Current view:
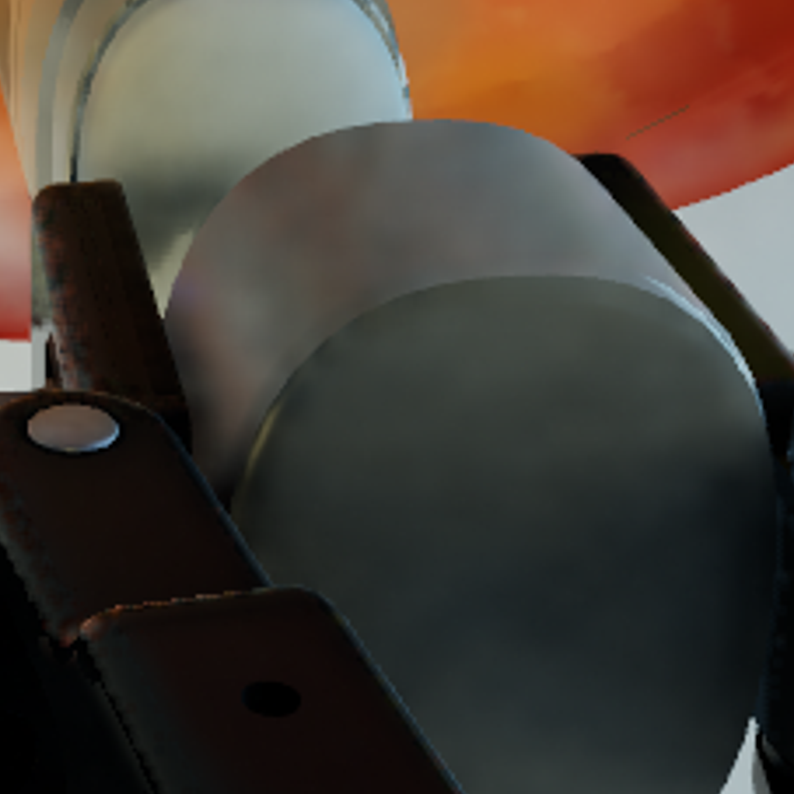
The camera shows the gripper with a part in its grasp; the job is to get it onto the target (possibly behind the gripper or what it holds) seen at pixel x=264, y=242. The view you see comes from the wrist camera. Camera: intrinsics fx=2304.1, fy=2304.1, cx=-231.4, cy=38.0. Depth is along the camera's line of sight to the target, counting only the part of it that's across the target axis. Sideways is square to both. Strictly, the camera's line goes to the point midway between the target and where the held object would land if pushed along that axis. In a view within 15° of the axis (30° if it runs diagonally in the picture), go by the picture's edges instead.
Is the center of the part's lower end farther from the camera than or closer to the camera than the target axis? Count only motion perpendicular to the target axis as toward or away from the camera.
Closer
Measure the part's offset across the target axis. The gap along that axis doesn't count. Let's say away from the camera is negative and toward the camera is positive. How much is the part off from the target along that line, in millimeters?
+3 mm
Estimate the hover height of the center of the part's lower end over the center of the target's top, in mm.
36 mm
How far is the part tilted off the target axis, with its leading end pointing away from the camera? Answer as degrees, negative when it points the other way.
+1
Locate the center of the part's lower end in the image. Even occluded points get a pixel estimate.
(397, 437)
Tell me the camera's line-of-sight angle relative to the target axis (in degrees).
29°
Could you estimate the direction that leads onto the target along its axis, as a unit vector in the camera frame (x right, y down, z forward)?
[-0.01, -0.35, 0.94]
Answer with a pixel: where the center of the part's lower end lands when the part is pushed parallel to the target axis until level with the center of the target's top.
(275, 199)
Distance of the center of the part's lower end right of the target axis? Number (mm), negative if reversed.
+2
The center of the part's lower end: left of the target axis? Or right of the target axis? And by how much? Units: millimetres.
Right, 2 mm
